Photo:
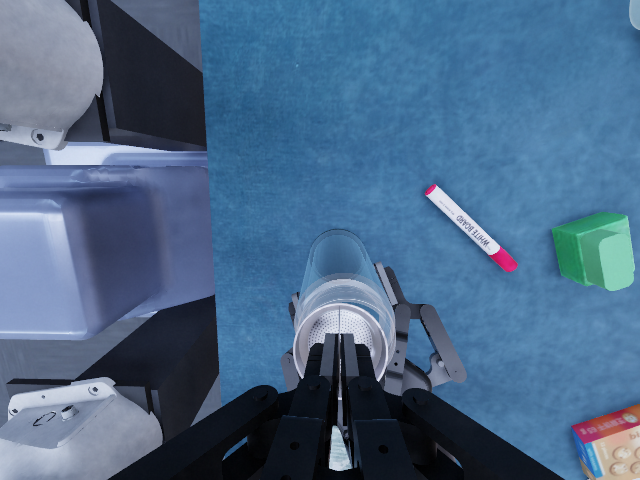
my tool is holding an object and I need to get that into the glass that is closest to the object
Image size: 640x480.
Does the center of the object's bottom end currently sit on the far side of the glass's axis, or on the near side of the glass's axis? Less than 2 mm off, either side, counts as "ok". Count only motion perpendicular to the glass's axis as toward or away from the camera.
Near side
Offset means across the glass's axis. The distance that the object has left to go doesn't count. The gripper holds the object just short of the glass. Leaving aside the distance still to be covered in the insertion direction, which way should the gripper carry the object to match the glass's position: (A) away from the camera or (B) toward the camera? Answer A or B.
A
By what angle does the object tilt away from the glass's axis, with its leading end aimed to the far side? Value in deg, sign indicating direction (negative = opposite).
+16.2
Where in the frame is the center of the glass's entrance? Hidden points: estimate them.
[346, 343]
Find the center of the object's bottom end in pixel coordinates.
[339, 342]
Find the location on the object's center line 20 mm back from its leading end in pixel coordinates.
[340, 354]
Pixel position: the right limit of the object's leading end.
[376, 340]
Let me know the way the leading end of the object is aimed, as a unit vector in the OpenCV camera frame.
[0.06, 0.05, 1.00]
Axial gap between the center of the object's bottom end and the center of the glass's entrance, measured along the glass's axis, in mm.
9 mm
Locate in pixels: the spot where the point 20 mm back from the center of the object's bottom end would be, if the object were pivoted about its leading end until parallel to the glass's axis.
[341, 365]
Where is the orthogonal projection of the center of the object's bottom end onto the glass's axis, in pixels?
[347, 352]
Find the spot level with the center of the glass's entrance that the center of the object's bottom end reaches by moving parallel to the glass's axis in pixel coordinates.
[339, 334]
